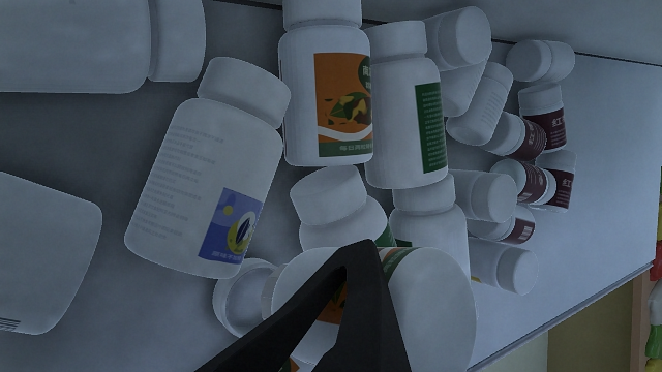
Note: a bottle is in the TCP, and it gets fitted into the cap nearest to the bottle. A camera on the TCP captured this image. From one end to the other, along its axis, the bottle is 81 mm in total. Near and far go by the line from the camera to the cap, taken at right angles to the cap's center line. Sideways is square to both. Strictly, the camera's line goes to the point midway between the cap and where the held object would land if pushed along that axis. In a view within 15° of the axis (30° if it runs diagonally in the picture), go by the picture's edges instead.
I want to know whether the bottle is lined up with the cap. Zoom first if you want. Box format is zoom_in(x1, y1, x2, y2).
zoom_in(160, 72, 460, 372)
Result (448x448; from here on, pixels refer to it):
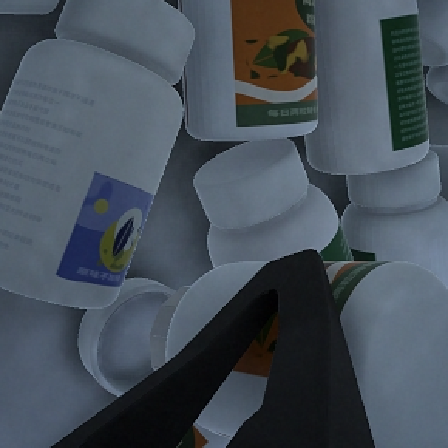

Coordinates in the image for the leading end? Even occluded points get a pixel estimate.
(196, 339)

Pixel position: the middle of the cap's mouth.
(147, 342)

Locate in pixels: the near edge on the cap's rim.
(109, 317)

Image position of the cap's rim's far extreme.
(182, 365)

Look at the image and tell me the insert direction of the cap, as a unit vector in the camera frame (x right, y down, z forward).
[-0.58, -0.09, 0.81]

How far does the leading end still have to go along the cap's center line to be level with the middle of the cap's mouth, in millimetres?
29.2 mm

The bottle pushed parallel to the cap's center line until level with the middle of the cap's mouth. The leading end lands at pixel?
(154, 313)

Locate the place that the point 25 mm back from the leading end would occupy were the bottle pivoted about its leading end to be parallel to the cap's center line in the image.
(242, 367)

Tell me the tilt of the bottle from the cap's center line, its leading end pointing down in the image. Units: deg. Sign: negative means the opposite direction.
13

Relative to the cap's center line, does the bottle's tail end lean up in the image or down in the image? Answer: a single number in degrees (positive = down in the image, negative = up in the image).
-13

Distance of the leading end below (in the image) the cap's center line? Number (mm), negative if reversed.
-9.5
